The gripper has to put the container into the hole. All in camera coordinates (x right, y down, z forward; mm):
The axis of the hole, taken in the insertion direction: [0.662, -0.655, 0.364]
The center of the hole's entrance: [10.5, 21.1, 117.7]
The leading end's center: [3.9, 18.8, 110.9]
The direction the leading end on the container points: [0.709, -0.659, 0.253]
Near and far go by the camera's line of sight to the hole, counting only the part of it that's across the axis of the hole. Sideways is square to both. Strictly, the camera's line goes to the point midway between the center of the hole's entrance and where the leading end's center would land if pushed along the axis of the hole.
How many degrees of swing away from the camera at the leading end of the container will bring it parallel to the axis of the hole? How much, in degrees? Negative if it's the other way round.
6
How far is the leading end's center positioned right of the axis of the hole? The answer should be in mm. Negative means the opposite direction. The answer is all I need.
-5.3
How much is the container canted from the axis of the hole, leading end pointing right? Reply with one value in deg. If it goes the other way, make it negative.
3
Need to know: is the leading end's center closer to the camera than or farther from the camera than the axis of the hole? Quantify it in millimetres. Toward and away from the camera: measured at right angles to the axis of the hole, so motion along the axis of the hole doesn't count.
Closer, 6.3 mm
